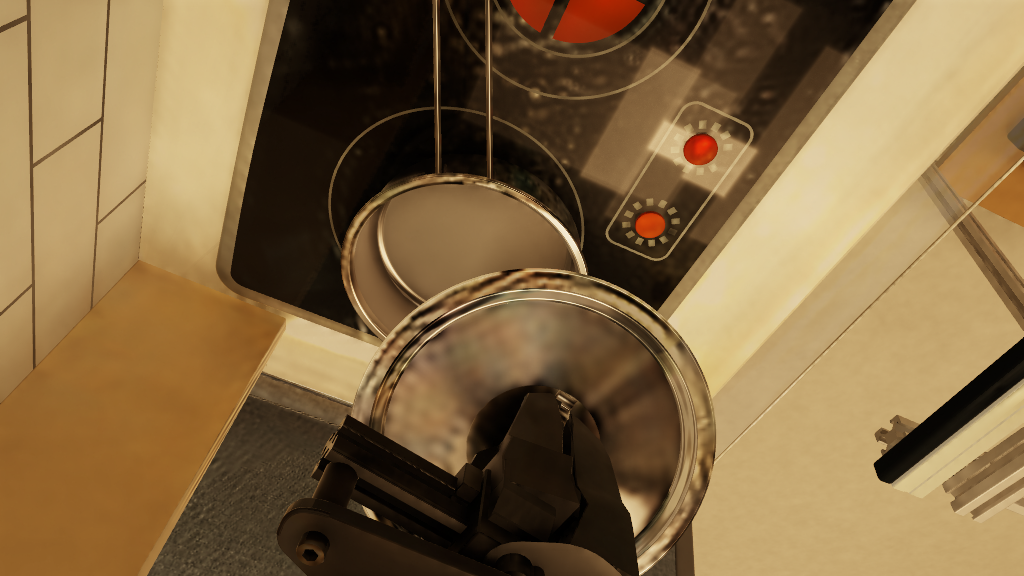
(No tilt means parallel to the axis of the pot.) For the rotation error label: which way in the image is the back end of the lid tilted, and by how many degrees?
Right, 3°
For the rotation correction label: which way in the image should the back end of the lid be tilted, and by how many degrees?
Left, 3°
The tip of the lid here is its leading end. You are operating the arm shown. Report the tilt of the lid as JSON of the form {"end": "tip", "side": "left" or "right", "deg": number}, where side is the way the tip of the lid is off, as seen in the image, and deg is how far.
{"end": "tip", "side": "left", "deg": 3}
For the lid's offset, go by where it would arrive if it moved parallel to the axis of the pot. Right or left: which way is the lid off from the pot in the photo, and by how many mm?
Right, 32.3 mm
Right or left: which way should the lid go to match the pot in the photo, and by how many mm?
Left, 32.3 mm
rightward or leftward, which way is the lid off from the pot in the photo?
rightward
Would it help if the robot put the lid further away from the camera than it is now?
Yes
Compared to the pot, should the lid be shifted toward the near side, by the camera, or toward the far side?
Toward the far side, 20.9 mm.
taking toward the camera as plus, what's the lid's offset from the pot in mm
+20.9 mm
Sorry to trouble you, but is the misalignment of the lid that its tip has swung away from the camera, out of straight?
Yes
